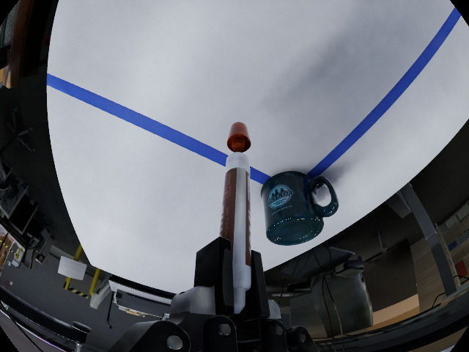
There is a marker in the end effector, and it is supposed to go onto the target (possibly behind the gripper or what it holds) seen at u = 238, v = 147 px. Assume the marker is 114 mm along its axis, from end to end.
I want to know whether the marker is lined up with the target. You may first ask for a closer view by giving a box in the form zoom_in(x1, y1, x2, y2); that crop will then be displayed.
zoom_in(190, 120, 290, 220)
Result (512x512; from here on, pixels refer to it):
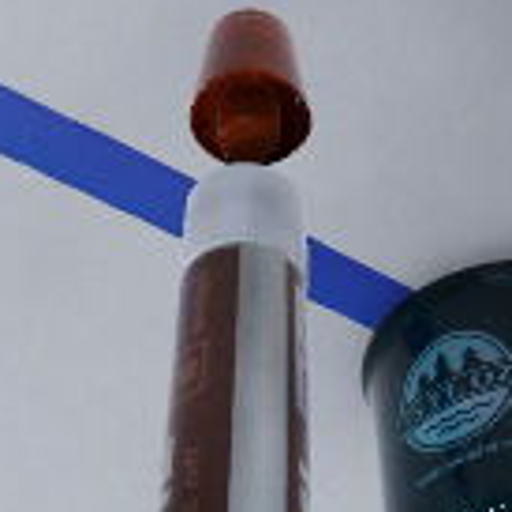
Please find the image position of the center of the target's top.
(248, 141)
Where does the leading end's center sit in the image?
(246, 209)
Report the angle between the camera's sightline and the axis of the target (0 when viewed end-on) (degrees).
35
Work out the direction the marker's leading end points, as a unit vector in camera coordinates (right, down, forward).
[0.04, -0.70, 0.71]
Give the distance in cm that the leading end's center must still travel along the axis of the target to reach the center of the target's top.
0.59 cm
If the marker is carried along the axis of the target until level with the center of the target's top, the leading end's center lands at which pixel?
(246, 185)
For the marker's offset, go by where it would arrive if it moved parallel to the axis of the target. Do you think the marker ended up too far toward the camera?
No
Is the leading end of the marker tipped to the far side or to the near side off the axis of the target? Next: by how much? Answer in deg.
1° to the near side
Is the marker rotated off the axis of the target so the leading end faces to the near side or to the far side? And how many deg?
1° to the near side
